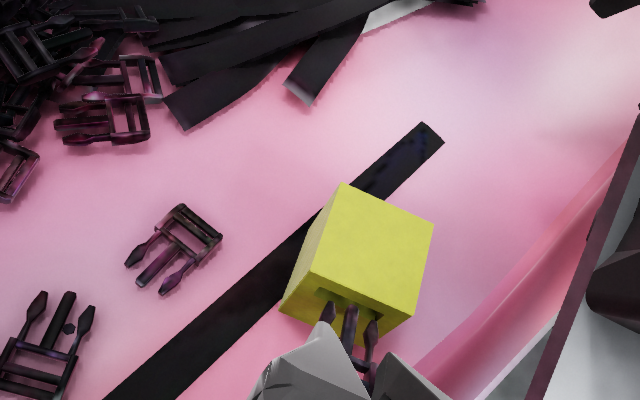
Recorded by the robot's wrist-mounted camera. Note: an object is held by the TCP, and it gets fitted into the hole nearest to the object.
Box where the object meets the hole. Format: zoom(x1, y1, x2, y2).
zoom(250, 230, 420, 400)
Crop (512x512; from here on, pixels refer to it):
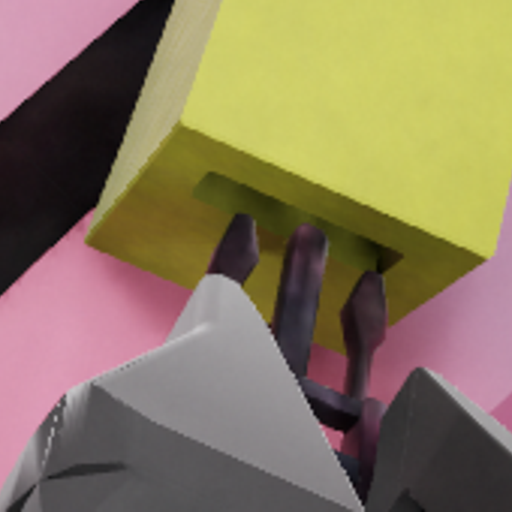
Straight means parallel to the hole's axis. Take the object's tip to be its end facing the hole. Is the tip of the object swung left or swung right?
It's swung left.
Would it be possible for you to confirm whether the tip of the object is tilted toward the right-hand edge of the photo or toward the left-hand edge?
It is tilted toward the left-hand edge.
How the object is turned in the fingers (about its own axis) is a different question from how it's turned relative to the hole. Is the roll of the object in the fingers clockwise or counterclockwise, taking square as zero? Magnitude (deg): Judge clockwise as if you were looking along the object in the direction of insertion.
0°
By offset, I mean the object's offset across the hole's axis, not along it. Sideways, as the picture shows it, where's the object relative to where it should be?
Too far right
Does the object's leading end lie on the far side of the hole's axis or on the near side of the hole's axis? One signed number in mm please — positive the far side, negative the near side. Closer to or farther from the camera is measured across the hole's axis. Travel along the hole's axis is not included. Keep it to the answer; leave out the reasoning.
-1.6
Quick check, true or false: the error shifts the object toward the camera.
True
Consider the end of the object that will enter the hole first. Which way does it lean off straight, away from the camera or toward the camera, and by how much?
Away from the camera, 16°
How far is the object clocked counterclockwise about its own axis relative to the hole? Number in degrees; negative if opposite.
-1
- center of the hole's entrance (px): (295, 225)
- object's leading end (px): (309, 233)
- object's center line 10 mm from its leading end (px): (297, 301)
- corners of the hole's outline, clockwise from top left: (209, 169), (406, 255), (377, 277), (187, 195)
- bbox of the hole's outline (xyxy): [187, 169, 406, 277]
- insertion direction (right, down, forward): [0.29, -0.78, 0.56]
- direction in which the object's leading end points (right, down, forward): [0.18, -0.61, 0.77]
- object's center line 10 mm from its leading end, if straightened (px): (286, 312)
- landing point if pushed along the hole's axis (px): (312, 224)
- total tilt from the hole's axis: 17°
